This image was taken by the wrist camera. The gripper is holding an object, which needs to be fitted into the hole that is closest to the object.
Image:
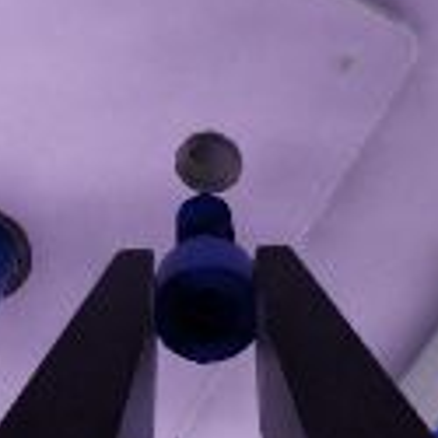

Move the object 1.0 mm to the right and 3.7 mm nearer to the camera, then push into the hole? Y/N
No. That move goes the wrong way. Swing the object's back end 3.0° further from the camera, pivoting on its leading end. Shift the object 1.0 mm to the right and 3.7 mm further from the camera. Then push it straight in.
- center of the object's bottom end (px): (204,217)
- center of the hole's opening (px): (208,163)
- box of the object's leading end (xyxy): [176, 191, 231, 242]
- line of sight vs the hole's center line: 22.1°
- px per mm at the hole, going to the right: 5.3
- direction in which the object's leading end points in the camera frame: [-0.06, -0.31, 0.95]
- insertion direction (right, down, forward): [-0.07, -0.36, 0.93]
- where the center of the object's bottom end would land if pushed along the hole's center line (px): (203,145)
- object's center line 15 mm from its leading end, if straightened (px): (205,268)
